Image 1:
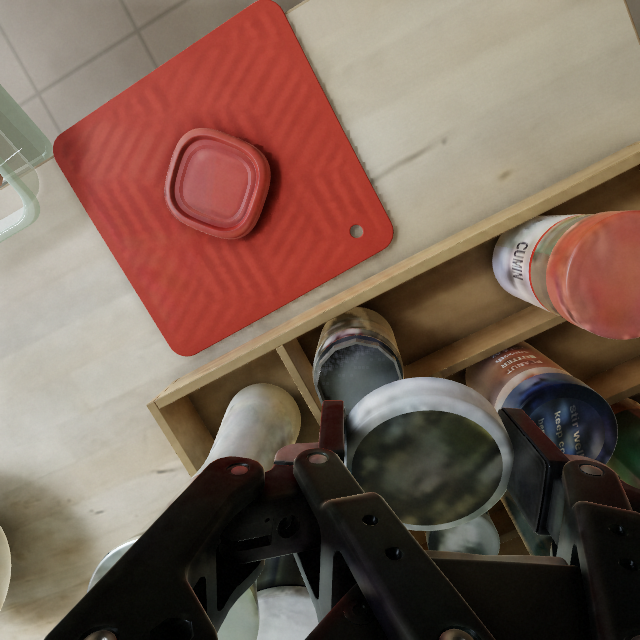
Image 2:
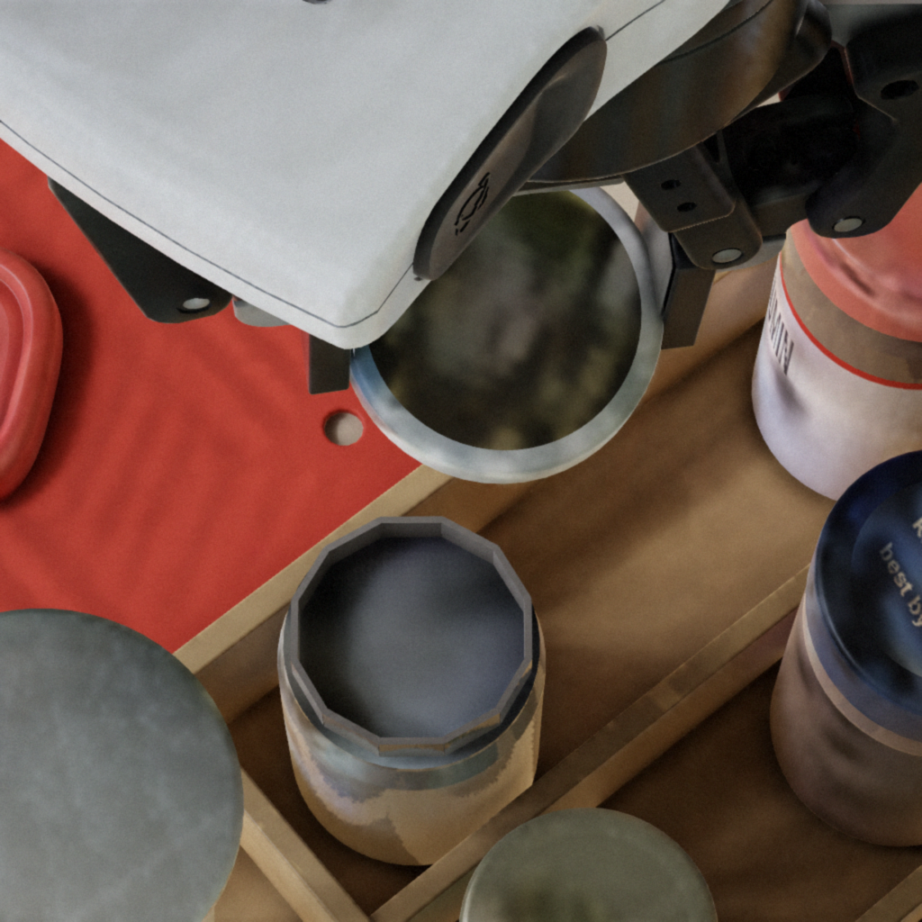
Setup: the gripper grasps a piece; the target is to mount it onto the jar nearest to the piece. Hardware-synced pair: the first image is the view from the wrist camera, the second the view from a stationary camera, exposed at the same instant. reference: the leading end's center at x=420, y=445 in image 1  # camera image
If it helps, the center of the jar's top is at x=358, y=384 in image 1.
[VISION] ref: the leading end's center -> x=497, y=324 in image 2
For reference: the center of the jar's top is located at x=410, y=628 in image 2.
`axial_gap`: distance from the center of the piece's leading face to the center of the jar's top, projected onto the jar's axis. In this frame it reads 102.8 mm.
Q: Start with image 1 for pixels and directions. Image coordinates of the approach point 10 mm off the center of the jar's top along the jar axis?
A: x=358, y=390
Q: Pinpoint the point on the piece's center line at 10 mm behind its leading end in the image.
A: x=424, y=467
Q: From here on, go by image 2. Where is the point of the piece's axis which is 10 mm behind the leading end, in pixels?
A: x=501, y=312
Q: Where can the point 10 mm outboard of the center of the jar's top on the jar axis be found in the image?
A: x=409, y=611
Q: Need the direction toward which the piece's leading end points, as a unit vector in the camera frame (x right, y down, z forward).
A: [-0.05, 0.15, 0.99]
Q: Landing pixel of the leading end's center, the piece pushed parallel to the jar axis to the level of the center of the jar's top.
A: x=493, y=541
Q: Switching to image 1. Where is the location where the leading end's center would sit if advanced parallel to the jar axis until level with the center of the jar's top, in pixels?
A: x=394, y=358
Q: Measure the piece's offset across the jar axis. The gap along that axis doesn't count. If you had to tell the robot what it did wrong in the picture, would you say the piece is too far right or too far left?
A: I'd say it's too far right.
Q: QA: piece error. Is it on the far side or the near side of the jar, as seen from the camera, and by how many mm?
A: Near side, 12 mm
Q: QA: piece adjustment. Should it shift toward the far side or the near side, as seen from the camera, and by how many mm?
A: Far side, 12 mm
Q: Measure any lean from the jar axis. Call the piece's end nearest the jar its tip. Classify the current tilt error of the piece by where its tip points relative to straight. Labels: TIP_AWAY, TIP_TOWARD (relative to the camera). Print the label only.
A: TIP_TOWARD
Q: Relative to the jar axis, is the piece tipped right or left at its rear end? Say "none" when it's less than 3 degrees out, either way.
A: none
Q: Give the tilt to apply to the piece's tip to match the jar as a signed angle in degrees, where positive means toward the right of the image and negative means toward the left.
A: -2.3°
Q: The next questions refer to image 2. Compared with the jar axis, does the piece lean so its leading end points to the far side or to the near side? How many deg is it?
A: far side, 13.9 degrees
